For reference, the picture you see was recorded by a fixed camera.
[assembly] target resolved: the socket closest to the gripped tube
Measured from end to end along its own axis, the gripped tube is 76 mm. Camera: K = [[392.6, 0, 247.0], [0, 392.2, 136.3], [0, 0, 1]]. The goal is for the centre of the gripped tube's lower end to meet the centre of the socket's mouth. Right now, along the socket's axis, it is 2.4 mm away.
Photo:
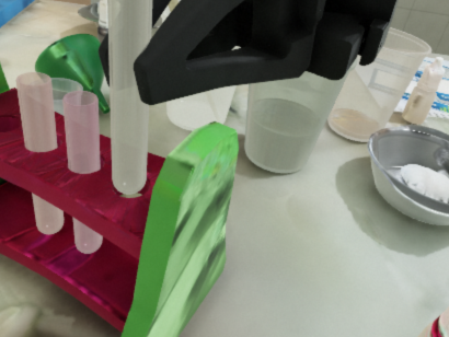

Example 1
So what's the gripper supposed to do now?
Shift the gripped tube 1 mm right and 6 mm to the far side. Then guide it straight in.
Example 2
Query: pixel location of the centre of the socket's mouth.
(131, 184)
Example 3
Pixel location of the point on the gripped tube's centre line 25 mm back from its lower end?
(129, 129)
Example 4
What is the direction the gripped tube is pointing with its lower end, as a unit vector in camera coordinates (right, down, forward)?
[-0.17, 0.83, 0.54]
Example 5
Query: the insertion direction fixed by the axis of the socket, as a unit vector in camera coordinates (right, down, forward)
[-0.18, 0.83, 0.53]
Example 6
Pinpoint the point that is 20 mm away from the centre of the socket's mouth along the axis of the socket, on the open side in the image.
(132, 138)
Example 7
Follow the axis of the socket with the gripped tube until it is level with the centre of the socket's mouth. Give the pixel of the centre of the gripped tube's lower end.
(129, 195)
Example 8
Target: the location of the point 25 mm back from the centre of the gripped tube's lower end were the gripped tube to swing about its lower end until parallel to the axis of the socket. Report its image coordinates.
(130, 128)
